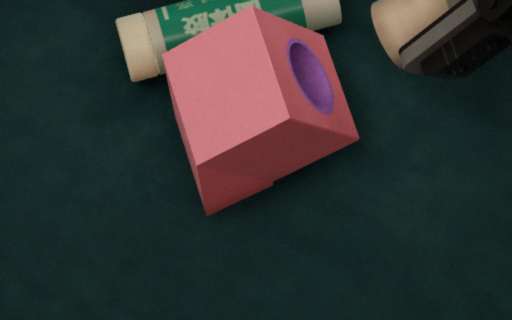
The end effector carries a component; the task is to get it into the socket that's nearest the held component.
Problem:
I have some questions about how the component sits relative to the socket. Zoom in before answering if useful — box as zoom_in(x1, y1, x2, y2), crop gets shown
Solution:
zoom_in(240, 0, 510, 270)
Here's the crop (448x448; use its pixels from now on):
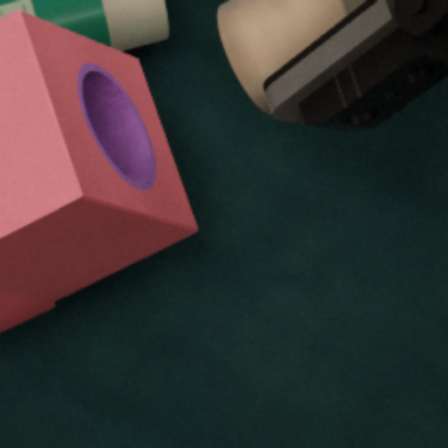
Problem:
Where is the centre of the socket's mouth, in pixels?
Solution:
(117, 126)
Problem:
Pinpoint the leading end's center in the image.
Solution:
(247, 59)
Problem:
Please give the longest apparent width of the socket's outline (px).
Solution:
123 px
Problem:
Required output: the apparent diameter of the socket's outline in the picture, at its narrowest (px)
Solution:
45 px
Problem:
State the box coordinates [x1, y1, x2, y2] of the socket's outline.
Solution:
[82, 70, 151, 182]
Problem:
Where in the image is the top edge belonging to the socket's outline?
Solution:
(89, 71)
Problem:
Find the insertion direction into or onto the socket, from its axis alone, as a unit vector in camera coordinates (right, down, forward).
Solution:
[-0.81, 0.40, 0.42]
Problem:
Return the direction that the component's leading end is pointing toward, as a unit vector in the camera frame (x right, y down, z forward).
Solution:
[-0.83, 0.39, 0.40]
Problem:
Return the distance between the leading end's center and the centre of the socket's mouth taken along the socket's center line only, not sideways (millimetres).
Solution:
30.4 mm
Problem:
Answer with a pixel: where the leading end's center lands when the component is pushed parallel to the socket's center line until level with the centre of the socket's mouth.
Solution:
(125, 123)
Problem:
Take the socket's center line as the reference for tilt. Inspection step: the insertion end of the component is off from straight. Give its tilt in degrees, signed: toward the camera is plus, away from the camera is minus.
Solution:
2°
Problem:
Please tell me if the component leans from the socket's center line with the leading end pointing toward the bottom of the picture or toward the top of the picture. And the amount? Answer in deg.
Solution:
Up, 1°
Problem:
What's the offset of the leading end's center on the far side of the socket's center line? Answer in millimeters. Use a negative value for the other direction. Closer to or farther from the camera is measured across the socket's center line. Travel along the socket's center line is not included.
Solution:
4.8
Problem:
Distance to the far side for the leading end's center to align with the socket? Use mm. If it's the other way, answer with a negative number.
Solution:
-4.8
